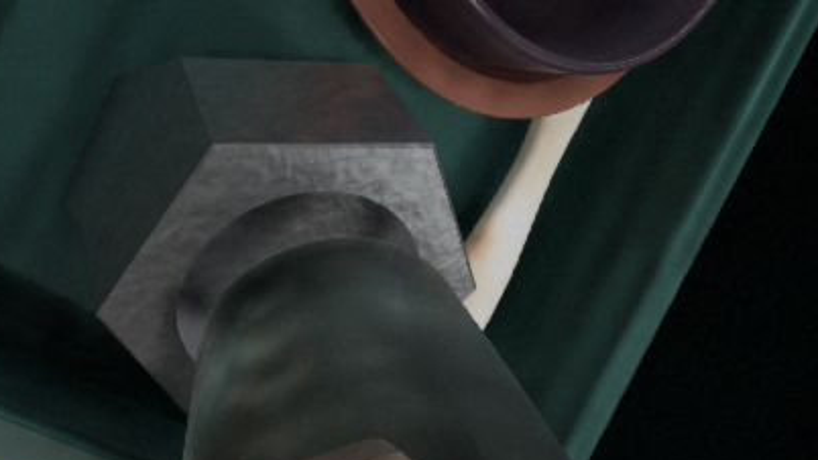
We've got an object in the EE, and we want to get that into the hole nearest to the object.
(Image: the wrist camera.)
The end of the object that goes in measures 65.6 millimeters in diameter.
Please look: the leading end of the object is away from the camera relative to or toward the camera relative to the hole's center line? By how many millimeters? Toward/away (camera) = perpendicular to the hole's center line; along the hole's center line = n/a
toward, 19 mm

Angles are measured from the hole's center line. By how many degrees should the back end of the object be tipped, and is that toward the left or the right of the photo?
7°, toward the right.

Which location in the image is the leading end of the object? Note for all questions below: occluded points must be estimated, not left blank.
[328, 336]

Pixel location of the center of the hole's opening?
[302, 301]

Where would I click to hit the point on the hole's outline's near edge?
[260, 204]

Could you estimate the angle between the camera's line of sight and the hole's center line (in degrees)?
44°

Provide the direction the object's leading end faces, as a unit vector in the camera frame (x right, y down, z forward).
[-0.17, -0.73, 0.66]

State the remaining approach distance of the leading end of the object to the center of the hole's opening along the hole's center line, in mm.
32 mm

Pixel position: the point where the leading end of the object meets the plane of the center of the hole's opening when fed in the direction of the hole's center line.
[289, 246]
